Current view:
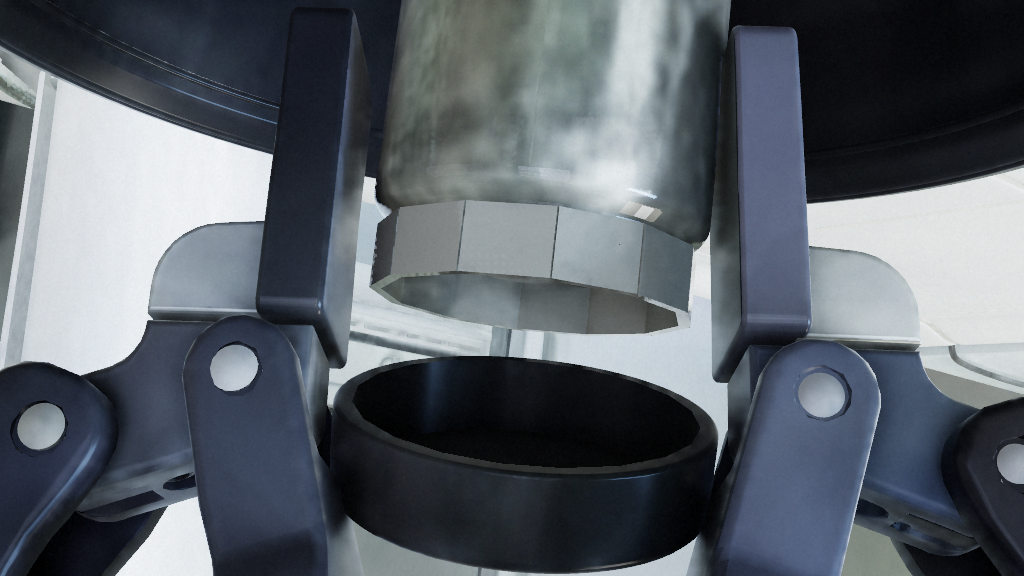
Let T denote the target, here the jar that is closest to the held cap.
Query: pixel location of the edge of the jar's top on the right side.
[691, 325]

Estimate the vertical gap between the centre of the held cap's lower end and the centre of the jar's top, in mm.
12.0 mm

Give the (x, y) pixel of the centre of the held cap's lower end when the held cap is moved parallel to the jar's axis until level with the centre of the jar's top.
[537, 305]

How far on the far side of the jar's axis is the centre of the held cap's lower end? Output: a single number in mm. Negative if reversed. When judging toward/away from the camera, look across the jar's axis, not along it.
-1.9

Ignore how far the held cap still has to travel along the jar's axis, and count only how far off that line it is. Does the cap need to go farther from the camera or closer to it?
Farther from the camera, by 1.9 mm.

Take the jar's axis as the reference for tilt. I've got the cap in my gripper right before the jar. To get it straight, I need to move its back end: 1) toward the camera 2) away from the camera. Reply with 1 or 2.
1

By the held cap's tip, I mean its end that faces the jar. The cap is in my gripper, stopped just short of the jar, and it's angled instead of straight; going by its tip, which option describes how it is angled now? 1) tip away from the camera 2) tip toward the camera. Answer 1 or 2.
2

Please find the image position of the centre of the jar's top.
[530, 307]

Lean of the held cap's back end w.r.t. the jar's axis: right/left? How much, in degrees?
right, 1 degree

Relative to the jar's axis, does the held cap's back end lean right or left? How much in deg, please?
right, 1 degree

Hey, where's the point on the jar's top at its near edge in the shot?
[534, 276]

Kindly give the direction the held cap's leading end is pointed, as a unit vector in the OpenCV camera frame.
[0.08, -0.98, -0.20]

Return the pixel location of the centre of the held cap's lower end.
[526, 406]

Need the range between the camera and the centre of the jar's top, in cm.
14.6 cm

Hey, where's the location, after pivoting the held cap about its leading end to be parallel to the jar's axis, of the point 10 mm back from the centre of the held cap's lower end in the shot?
[516, 492]

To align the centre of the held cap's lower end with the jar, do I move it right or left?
left

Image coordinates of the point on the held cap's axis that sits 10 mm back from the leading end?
[519, 487]
